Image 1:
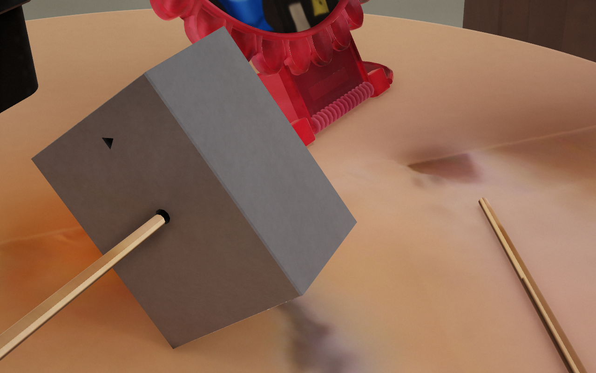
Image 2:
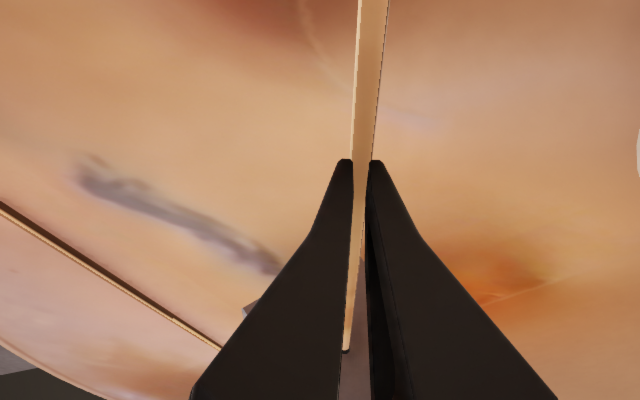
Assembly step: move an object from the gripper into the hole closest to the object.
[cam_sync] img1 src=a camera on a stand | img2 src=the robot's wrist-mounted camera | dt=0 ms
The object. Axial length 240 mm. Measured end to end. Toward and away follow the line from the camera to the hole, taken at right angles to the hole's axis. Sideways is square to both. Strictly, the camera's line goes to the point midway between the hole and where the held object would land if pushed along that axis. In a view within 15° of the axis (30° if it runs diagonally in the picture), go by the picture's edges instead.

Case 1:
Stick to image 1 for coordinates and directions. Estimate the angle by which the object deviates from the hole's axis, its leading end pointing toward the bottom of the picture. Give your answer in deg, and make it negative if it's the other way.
2
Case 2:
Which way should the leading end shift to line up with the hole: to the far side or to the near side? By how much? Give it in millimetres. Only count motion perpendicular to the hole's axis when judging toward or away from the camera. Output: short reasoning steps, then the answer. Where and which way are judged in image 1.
Image 1: leading end at (159, 220), hole at (162, 216)
Image 2: leading end at (344, 345), hole at (344, 348)
Let g be the gap along the axis, d the offset away from image 1's camera, and s the offset downward in image 1
s ≈ 0.2 mm
In image 1 it looks 1.5 mm out along the axis: 0.71 g + 0.7 d = 1.5
In image 2 it looks 0.1 mm across the axis (right is positive): 0.64 d - 0.77 s = 0.1
Solving: g = 1.7 mm, d = 0.4 mm
So: Near side, 0.4 mm
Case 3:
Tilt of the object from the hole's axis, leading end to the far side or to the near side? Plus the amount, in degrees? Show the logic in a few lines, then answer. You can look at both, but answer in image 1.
If it were straight, the object would be seen about 46° from end-on
It's seen about 43° from end-on
Its tail end leans 46 - 43 = 3° to the near side, so its leading end points to the far side
So: Far side, 3°
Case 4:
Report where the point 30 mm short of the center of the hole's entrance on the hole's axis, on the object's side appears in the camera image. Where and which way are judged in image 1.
(102, 268)
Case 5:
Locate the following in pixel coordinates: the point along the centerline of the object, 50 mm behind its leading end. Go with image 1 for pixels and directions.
(51, 306)
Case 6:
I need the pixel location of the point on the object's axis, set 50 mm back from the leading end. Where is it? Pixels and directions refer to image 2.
(349, 294)
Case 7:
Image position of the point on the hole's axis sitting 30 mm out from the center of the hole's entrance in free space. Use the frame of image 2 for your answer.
(348, 316)
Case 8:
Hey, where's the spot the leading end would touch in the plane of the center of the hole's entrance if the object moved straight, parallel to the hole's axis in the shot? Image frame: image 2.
(344, 347)
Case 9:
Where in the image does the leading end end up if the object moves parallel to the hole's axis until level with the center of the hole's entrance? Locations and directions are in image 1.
(162, 217)
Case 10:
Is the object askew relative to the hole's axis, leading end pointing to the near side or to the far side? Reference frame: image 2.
Far side
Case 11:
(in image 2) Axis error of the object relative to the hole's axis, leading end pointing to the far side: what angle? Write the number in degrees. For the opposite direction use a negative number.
3
